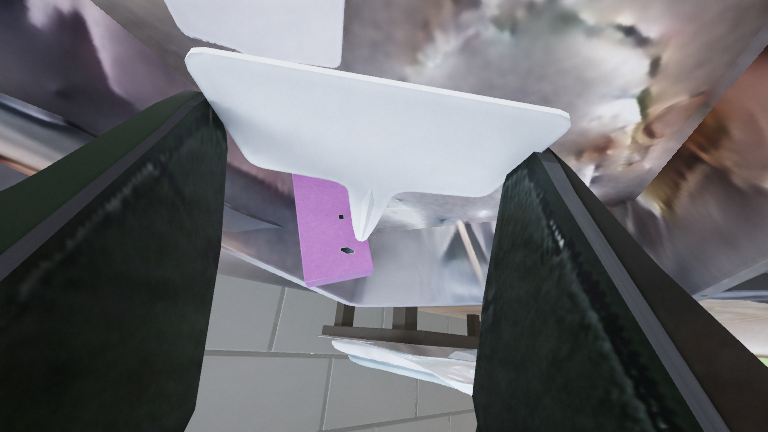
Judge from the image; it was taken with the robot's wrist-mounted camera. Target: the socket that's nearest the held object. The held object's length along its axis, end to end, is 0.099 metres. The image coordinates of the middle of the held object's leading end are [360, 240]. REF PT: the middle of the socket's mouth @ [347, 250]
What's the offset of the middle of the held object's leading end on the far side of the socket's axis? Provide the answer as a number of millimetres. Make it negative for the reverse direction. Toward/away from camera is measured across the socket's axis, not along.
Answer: -1
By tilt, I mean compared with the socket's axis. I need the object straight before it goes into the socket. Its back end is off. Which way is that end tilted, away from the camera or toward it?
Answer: Toward the camera.
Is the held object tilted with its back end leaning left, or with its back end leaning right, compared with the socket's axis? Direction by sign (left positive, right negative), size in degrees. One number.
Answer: 0.4
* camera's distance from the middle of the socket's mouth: 15.7 cm
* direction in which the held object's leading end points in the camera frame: [-0.13, 0.33, 0.94]
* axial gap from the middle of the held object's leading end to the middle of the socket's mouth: 23 mm
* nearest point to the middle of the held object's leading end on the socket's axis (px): [348, 237]
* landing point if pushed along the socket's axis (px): [358, 252]
